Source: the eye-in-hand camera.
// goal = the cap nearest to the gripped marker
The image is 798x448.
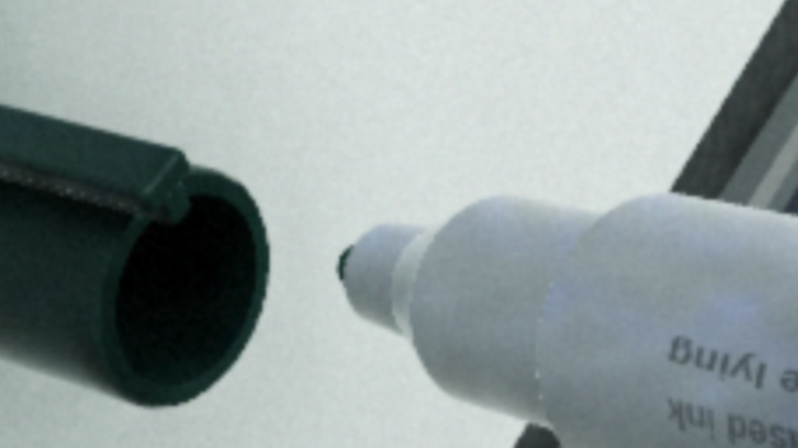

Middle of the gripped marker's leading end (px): [350, 264]
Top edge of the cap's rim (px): [215, 194]
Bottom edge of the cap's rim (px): [158, 385]
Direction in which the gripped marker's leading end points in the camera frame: [-0.76, -0.14, 0.63]
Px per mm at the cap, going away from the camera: 9.7
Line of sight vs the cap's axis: 50°
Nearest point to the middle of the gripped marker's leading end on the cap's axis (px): [336, 330]
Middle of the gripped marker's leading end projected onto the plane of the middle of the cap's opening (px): [200, 225]
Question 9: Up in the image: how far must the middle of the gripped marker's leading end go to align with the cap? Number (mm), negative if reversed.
-4.6
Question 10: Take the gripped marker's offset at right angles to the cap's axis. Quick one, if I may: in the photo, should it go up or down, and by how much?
Down, 4.6 mm
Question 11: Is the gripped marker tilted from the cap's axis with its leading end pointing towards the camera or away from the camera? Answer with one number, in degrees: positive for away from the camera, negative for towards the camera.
16
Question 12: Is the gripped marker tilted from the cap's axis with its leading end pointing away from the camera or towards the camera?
Away
